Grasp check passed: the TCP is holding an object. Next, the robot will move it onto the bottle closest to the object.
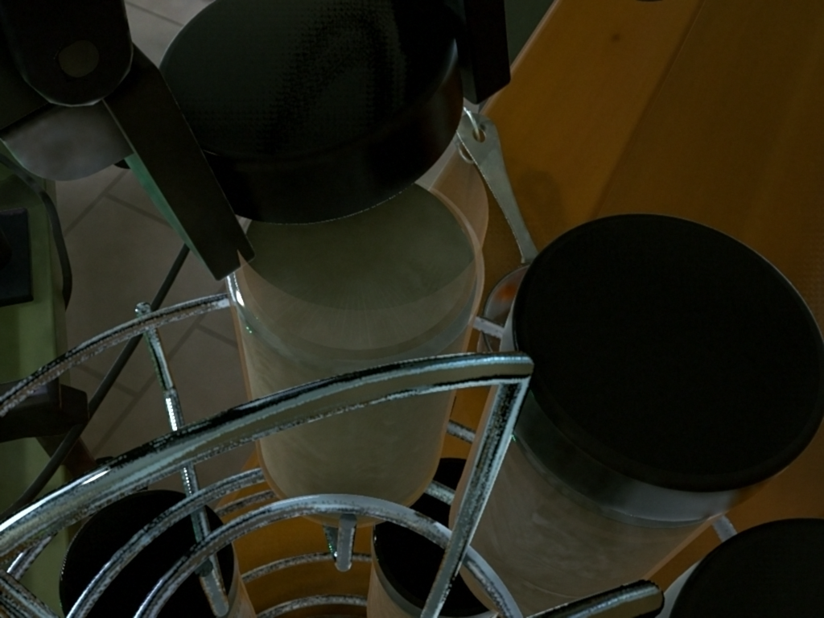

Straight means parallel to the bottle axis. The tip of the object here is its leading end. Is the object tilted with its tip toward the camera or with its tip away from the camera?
It's tilted 2° with its tip toward the camera.
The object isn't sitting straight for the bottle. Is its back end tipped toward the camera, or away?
Away
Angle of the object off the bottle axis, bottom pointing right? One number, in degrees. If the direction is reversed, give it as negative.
13
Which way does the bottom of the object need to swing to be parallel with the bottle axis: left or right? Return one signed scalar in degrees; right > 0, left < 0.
-13
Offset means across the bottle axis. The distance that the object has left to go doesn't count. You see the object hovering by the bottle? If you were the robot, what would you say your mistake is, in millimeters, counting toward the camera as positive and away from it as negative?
-14.2 mm
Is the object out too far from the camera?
Yes
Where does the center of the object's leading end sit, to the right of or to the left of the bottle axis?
Left
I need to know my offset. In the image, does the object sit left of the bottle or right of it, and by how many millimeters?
Left of it, 5.7 mm
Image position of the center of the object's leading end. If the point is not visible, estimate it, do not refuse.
(321, 114)
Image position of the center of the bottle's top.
(356, 251)
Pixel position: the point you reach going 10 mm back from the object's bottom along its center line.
(304, 64)
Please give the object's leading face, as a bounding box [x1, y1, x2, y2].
[183, 22, 463, 225]
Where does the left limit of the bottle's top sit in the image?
(240, 251)
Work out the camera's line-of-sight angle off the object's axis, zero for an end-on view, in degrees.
50
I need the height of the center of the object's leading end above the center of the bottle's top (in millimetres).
16.8
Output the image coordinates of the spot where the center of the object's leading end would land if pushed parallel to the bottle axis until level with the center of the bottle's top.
(322, 186)
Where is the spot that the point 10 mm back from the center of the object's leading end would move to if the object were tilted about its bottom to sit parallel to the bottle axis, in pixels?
(319, 64)
